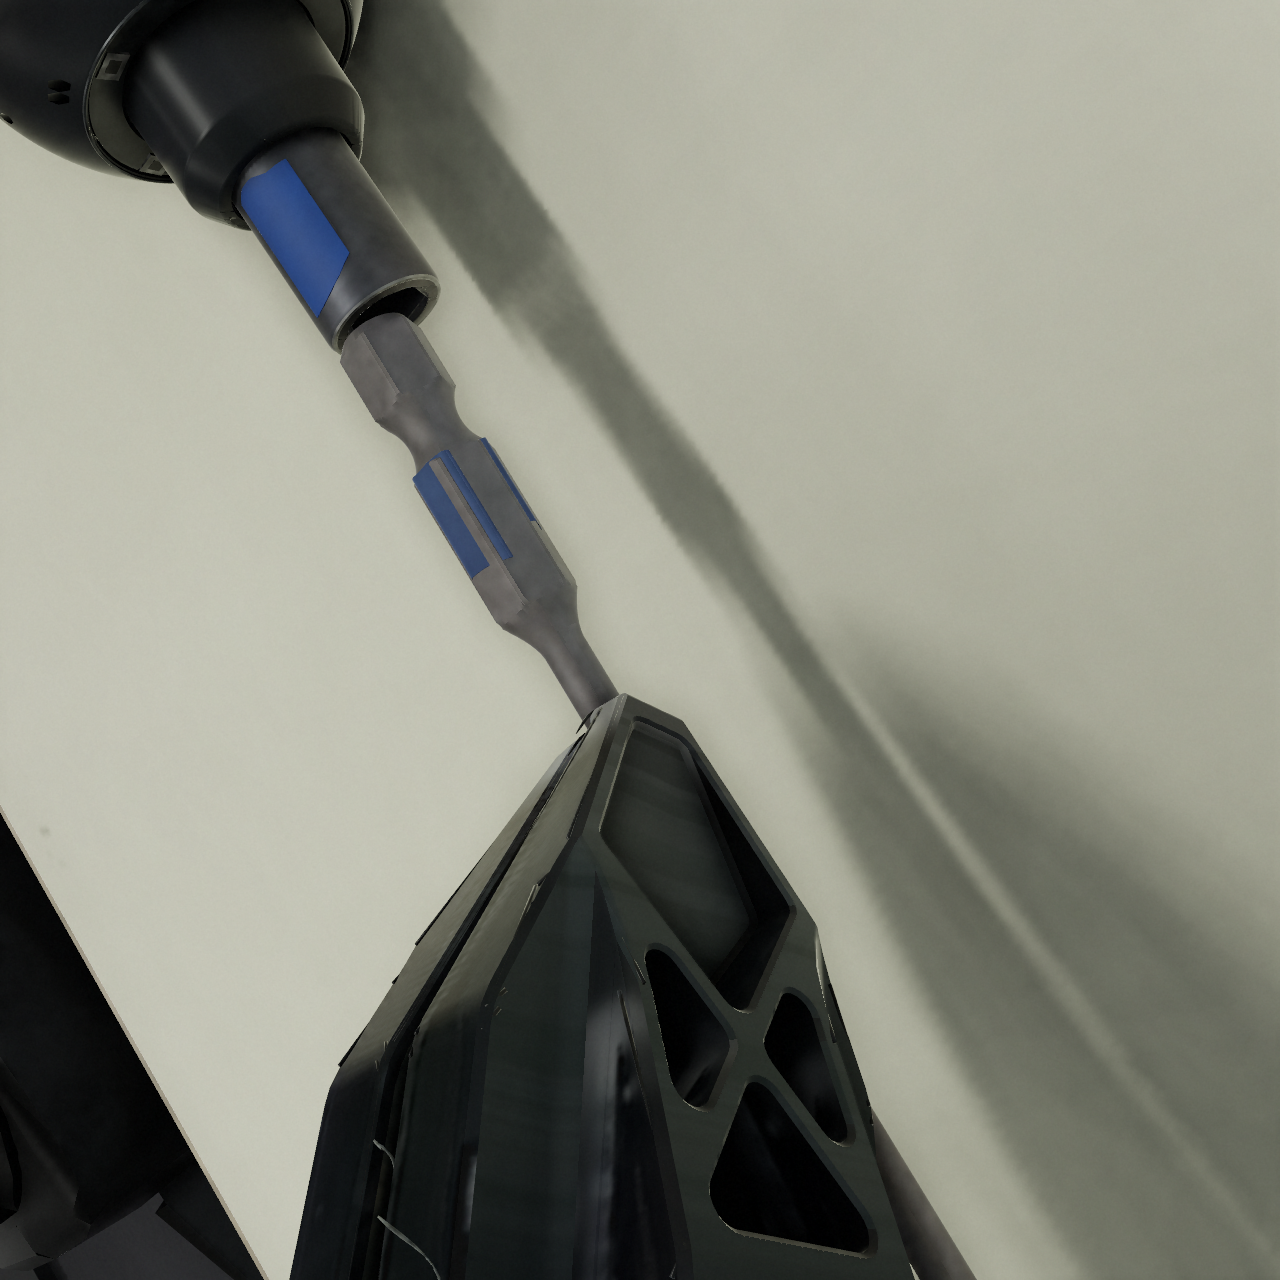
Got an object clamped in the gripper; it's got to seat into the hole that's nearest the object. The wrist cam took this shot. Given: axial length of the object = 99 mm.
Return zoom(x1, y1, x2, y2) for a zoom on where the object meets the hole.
zoom(130, 180, 630, 680)
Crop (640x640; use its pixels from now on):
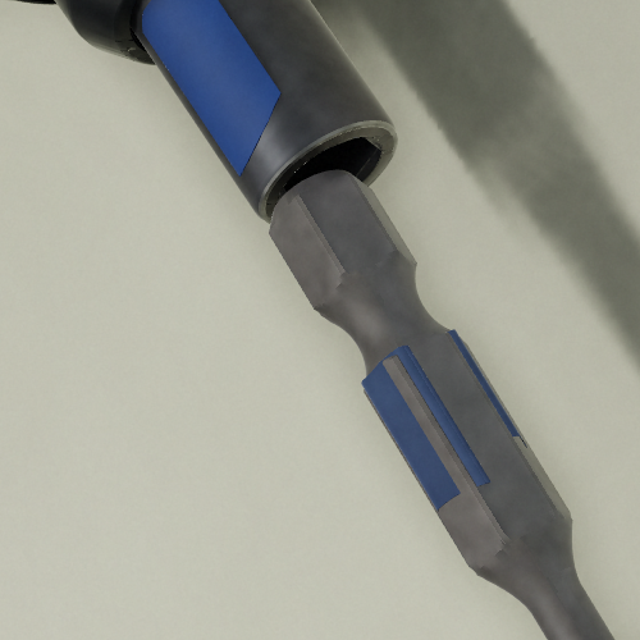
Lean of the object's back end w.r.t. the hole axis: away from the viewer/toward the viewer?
Toward
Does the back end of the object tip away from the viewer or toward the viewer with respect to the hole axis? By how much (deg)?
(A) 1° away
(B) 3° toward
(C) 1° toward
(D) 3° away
B
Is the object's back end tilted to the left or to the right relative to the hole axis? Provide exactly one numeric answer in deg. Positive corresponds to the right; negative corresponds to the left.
-3
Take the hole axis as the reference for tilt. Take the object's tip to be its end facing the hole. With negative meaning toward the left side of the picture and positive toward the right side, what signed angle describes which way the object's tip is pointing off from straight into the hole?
+3°
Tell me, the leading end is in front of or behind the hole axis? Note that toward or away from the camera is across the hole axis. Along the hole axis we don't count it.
In front
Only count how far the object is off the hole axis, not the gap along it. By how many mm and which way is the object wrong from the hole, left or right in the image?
1.7 mm left
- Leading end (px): (312, 197)
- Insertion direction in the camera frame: [-0.56, -0.82, 0.08]
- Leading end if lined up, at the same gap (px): (341, 190)
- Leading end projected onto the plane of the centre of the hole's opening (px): (302, 182)
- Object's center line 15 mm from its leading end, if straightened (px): (446, 395)
